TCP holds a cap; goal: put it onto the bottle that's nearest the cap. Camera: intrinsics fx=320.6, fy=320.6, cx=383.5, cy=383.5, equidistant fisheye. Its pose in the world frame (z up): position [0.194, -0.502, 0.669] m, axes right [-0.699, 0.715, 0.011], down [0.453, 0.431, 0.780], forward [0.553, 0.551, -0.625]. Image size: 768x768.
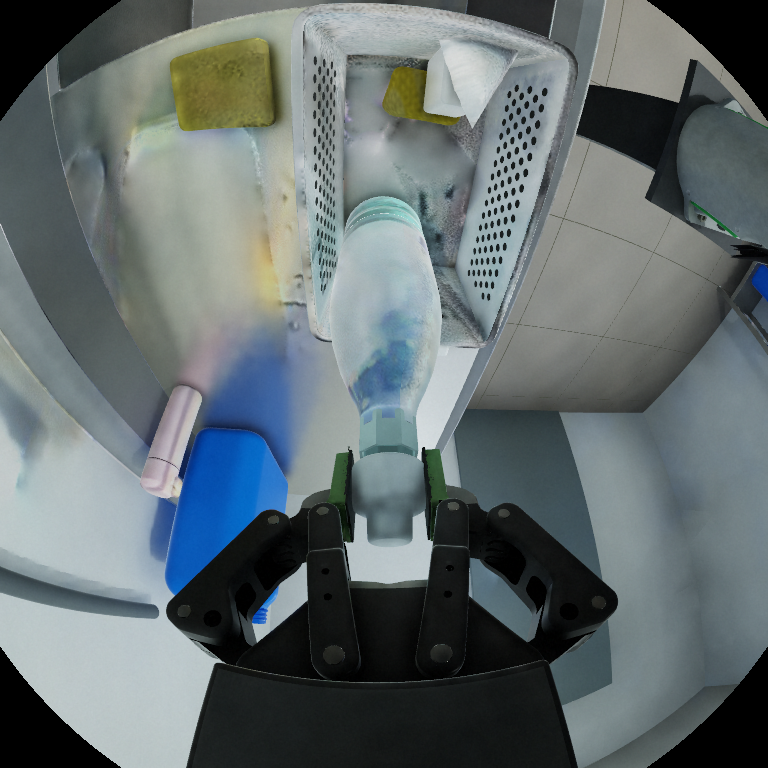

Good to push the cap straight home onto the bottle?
Not yet. Swing the cap's rear end 4 deg to the far side, pivoting on its leading end. Shift the cap 2 mm to the near side. Then push it straight on.
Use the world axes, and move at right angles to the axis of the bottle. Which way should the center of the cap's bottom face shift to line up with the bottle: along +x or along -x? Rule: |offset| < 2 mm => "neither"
neither
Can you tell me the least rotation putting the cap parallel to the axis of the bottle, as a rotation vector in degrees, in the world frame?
[-3, 3, 0]
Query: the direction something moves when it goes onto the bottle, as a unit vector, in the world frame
[0.00, 0.00, -1.00]
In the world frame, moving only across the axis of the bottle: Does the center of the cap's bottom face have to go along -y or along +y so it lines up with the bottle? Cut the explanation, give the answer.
-y
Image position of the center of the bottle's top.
(388, 456)
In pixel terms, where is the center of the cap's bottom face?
(388, 469)
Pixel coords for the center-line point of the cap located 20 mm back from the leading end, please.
(389, 508)
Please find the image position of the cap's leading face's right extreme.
(425, 467)
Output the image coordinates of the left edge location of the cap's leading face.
(351, 469)
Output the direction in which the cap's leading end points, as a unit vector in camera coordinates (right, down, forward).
[-0.01, -0.74, 0.67]
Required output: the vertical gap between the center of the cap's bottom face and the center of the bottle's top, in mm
5
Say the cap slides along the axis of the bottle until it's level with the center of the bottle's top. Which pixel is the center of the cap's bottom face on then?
(388, 458)
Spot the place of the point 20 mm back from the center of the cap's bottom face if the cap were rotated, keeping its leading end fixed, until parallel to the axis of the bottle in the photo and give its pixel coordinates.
(389, 509)
